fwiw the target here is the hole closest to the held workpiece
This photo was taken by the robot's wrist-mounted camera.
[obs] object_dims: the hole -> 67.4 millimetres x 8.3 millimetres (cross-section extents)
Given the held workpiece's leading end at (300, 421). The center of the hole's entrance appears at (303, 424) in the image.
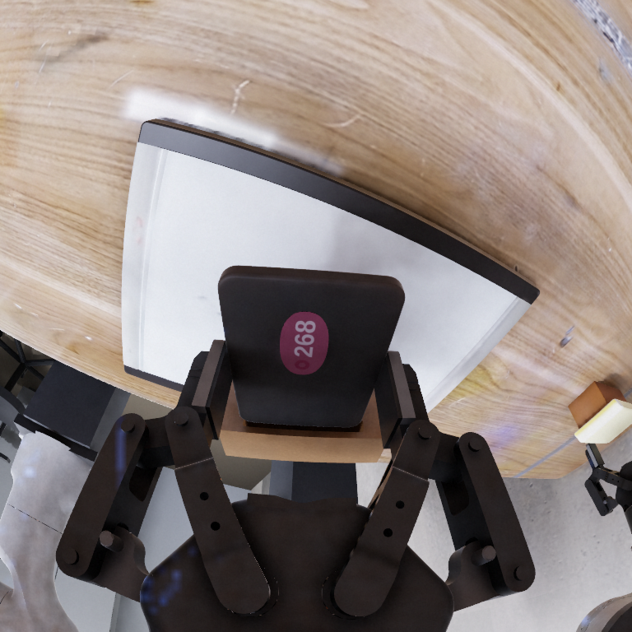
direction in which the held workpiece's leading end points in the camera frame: [-0.08, 0.74, 0.67]
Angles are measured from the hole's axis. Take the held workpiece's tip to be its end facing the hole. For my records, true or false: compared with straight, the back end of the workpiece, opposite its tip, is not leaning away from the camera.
True
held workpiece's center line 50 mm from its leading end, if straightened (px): (304, 359)
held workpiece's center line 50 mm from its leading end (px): (305, 365)
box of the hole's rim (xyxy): [242, 413, 364, 432]
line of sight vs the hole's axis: 31.9°
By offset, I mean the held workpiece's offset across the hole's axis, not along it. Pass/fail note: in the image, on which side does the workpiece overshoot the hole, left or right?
Left
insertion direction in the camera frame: [-0.07, 0.78, 0.63]
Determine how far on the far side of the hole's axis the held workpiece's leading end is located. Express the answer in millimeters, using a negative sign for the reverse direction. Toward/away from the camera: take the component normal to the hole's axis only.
0.5
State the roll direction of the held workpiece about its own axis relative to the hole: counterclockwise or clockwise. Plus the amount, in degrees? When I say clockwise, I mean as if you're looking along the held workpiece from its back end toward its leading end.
counterclockwise, 0.2°
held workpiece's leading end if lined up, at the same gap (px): (303, 422)
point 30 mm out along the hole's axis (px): (306, 391)
